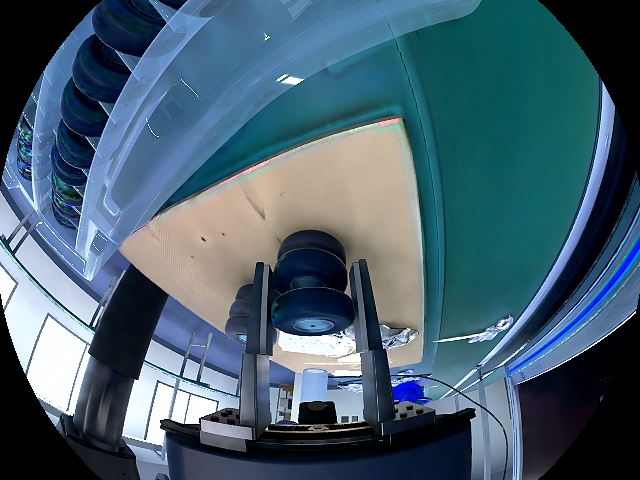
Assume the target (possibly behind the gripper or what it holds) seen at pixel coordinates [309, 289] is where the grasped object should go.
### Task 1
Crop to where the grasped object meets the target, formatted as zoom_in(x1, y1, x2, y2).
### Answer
zoom_in(260, 230, 390, 360)
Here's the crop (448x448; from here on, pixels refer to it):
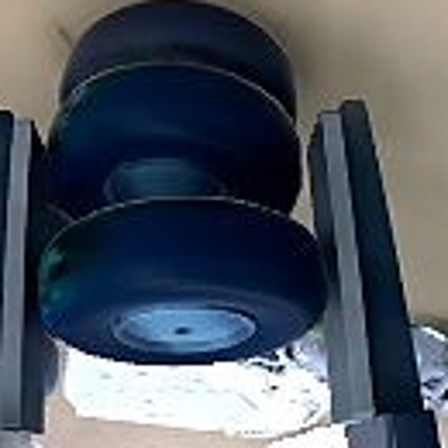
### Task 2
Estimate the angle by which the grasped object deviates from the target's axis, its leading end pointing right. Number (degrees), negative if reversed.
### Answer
-7
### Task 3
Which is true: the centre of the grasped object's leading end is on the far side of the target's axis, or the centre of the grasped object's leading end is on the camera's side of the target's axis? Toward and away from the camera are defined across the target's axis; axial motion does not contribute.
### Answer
Camera's side
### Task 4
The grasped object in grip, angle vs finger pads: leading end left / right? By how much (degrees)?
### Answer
0°
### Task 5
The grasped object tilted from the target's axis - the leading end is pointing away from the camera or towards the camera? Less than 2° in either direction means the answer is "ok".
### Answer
Towards
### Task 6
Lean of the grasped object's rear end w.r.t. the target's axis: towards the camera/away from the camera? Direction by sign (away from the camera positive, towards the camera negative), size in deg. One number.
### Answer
+4
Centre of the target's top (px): (169, 206)
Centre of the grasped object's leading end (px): (181, 250)
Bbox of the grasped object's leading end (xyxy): [51, 189, 310, 296]
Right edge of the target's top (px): (287, 216)
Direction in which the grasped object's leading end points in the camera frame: [-0.05, -0.76, 0.65]
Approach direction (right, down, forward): [0.06, -0.71, 0.71]
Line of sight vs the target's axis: 58°
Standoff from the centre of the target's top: 0.0092 m
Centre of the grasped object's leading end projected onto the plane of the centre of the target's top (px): (185, 201)
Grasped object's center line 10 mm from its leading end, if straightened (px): (175, 307)
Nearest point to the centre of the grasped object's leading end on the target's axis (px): (164, 254)
